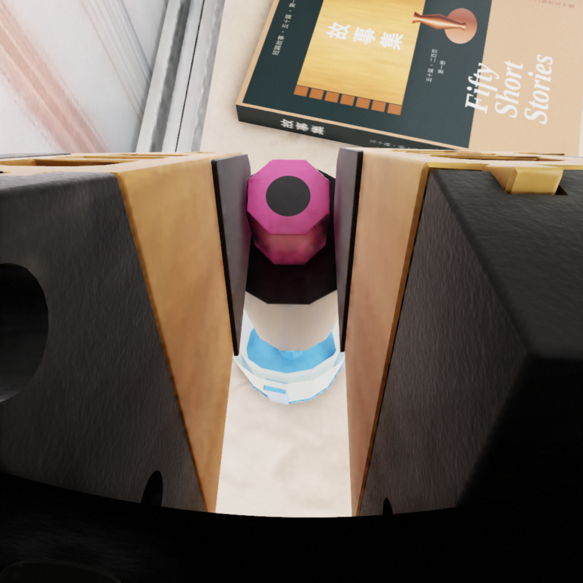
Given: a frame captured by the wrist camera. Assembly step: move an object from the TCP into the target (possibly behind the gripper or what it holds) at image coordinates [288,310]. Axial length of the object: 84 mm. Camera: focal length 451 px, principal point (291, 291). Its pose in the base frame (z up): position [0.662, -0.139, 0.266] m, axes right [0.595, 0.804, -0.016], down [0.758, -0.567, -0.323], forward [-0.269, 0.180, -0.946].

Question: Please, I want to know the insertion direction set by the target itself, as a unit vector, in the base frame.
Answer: [0.00, 0.00, -1.00]
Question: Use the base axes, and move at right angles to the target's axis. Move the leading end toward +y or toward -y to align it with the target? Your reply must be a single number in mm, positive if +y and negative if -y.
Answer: -2
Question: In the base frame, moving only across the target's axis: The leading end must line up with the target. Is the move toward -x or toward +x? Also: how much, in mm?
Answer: 1 mm -x
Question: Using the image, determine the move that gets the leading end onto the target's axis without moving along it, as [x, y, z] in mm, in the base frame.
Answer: [-0.8, -1.9, 0.0]
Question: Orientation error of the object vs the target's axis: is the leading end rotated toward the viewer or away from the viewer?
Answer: Away
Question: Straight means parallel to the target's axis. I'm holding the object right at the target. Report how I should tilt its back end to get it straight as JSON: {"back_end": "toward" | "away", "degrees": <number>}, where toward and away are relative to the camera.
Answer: {"back_end": "away", "degrees": 3}
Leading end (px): (293, 306)
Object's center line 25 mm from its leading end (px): (292, 286)
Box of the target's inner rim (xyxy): [225, 253, 349, 372]
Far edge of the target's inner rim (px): (284, 252)
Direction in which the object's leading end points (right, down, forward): [0.02, 0.27, 0.96]
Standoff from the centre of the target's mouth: 3 mm
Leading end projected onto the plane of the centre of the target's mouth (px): (293, 308)
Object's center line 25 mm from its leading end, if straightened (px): (292, 282)
